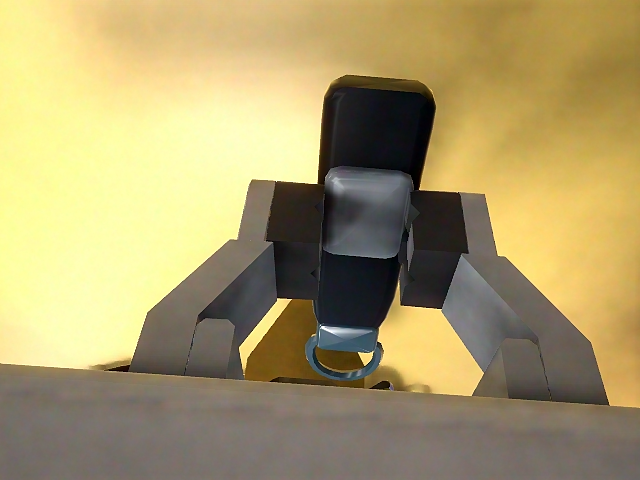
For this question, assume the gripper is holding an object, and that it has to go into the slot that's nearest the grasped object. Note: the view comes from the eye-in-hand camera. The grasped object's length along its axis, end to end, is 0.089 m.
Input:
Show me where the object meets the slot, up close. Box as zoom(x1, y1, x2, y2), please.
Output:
zoom(200, 110, 510, 420)
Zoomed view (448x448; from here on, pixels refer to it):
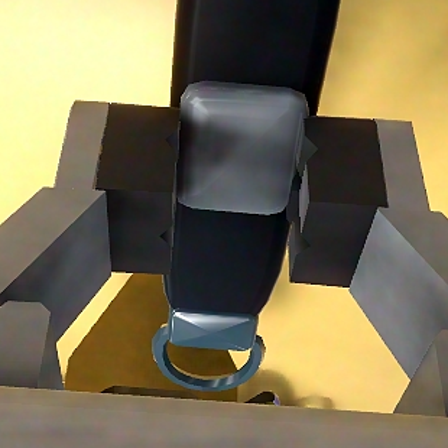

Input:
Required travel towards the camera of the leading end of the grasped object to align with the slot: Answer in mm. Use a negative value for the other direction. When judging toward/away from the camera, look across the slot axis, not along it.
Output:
1.3

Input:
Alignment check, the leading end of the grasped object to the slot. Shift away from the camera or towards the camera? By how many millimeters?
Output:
1.3 mm towards

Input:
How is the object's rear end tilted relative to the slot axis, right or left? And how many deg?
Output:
0°

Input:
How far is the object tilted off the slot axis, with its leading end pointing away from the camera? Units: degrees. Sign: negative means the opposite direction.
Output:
-1

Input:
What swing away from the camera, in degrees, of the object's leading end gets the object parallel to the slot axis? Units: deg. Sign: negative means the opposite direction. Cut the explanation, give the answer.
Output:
1

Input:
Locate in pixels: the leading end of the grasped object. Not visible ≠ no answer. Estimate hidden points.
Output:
x=202, y=387

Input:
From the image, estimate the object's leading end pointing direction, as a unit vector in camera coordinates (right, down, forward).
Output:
[-0.05, 0.74, 0.67]

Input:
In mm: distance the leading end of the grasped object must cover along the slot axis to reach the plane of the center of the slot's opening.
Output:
6.2 mm

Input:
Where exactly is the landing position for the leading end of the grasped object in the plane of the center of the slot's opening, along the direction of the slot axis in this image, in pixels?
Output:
x=200, y=405

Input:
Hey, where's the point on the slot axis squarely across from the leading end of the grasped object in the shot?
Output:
x=150, y=388

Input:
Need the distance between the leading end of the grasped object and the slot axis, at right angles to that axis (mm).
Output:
10.3
